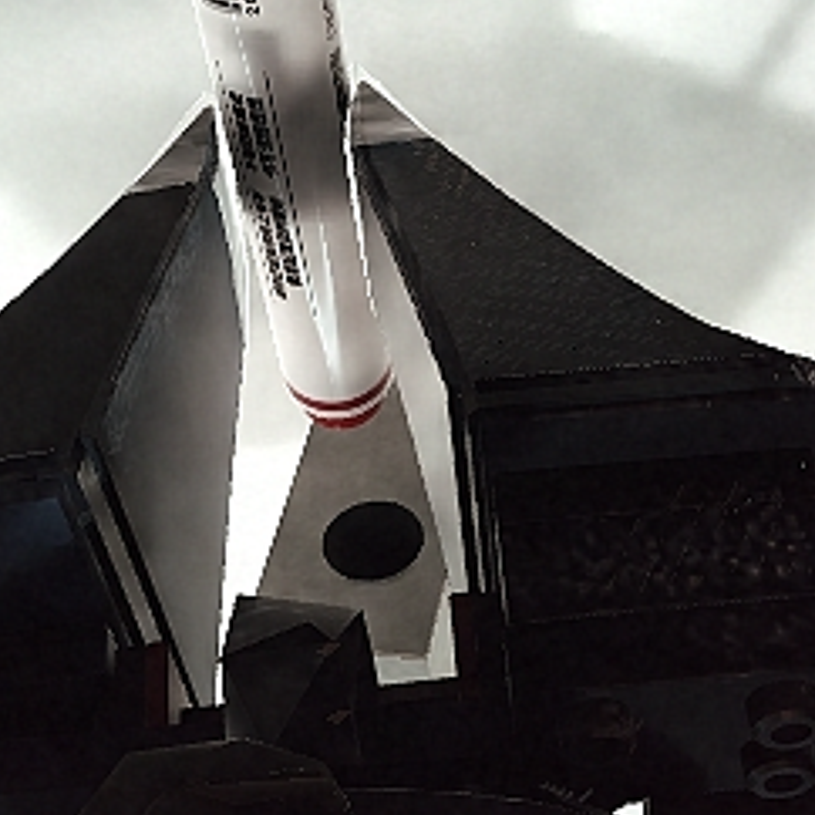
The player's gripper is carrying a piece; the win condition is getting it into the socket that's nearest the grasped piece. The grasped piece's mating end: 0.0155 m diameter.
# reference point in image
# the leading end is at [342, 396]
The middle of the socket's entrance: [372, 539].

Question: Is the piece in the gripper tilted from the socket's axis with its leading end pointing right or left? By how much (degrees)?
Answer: left, 1°
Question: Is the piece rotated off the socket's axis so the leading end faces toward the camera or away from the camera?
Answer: away
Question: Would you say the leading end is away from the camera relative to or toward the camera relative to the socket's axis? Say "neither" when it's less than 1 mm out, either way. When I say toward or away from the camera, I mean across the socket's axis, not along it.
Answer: toward
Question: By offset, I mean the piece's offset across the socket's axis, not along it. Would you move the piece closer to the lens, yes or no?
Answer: No
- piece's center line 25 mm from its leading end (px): [322, 293]
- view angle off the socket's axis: 41°
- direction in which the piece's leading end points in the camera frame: [0.11, 0.61, 0.79]
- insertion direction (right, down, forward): [0.16, 0.76, 0.63]
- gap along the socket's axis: 34.6 mm
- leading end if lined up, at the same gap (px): [339, 384]
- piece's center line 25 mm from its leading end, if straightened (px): [314, 263]
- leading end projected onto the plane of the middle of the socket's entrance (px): [376, 552]
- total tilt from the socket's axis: 13°
